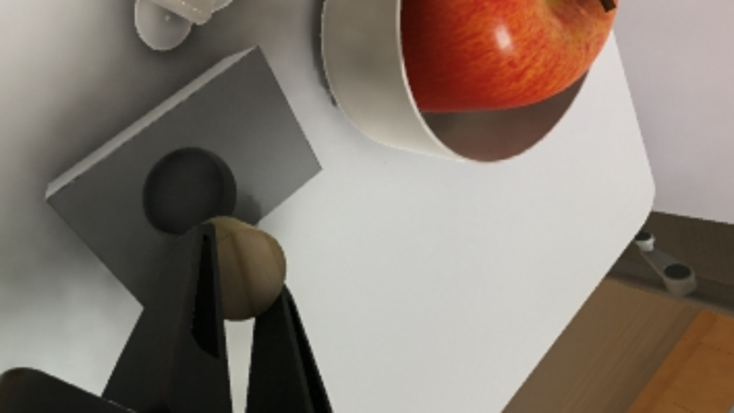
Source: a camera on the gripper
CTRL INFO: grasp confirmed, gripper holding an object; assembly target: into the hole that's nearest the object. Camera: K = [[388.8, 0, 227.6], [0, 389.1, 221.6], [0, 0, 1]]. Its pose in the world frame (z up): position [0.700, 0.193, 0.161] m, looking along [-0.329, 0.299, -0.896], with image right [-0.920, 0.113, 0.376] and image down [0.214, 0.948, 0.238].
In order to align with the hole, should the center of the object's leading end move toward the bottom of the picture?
No
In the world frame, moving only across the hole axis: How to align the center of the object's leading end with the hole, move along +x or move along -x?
+x
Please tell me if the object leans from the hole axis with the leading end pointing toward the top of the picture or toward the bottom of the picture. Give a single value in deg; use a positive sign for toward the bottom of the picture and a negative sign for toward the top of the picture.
2
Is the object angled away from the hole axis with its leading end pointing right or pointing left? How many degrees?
2° left
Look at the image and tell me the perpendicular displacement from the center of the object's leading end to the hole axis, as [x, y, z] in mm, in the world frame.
[7.1, -24.4, 0.0]
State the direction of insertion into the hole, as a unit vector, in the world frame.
[0.00, 0.00, -1.00]
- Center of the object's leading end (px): (220, 257)
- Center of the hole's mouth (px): (191, 197)
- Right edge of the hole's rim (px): (236, 193)
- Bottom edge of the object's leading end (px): (220, 296)
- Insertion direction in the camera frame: [-0.38, -0.24, 0.90]
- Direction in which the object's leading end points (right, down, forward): [-0.40, -0.20, 0.89]
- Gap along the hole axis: 1.3 mm
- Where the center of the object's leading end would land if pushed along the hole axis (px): (218, 256)
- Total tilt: 3°
